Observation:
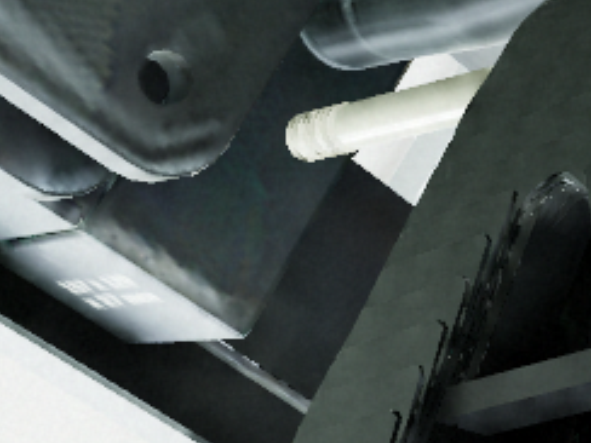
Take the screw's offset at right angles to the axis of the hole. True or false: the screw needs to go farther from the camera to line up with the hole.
False
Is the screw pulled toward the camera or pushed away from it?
pushed
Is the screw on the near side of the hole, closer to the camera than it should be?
No
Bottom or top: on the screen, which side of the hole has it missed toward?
bottom
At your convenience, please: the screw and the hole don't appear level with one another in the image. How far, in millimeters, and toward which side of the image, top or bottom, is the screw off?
Toward the bottom, 7.0 mm
